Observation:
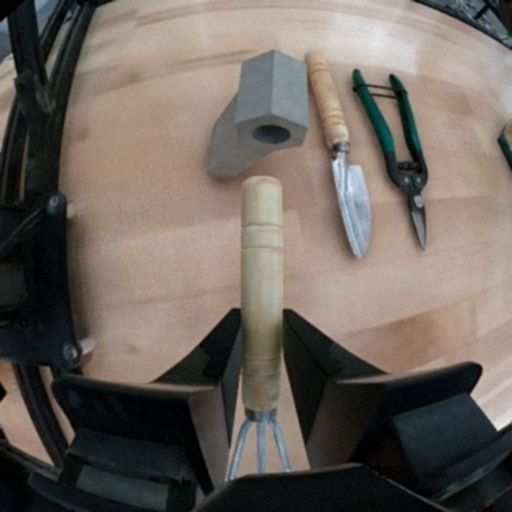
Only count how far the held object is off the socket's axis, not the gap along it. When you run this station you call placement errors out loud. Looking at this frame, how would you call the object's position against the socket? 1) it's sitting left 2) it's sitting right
1
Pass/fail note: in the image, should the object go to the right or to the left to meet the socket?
To the right
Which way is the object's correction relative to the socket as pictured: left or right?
Right
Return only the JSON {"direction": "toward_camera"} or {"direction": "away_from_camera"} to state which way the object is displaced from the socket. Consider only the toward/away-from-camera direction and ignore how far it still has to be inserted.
{"direction": "toward_camera"}
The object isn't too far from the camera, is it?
No, it isn't.
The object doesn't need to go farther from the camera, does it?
Yes, it does.
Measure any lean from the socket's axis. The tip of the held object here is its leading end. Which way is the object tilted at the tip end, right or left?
Left
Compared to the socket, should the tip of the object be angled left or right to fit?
Right.
